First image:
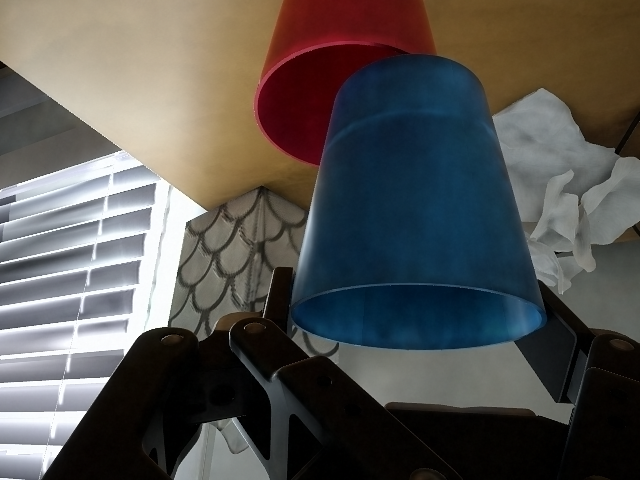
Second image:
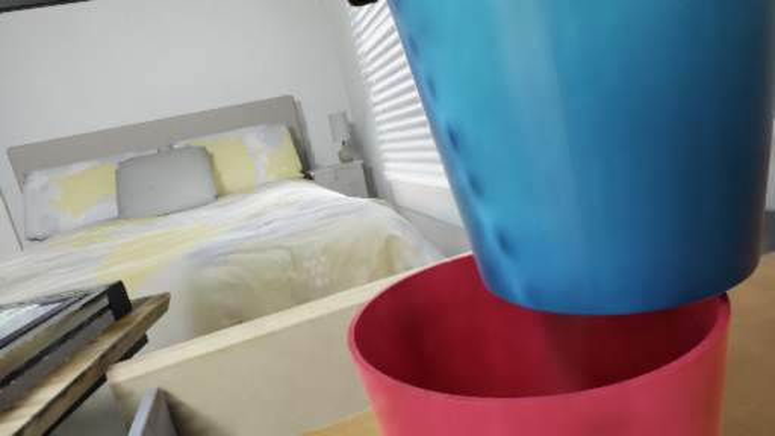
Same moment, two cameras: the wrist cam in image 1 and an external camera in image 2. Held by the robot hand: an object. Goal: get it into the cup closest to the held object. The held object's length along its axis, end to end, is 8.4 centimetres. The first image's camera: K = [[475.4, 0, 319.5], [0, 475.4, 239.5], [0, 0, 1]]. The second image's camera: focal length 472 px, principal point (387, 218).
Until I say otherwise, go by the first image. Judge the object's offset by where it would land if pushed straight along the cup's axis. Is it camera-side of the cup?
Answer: Yes.
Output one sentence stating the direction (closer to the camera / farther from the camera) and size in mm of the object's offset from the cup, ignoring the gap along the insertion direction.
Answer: The object is 5.9 mm closer to the camera.
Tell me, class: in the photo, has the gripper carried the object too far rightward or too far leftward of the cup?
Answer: It has carried it too far rightward.
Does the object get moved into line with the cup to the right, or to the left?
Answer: left
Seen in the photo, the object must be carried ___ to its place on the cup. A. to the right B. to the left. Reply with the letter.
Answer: B
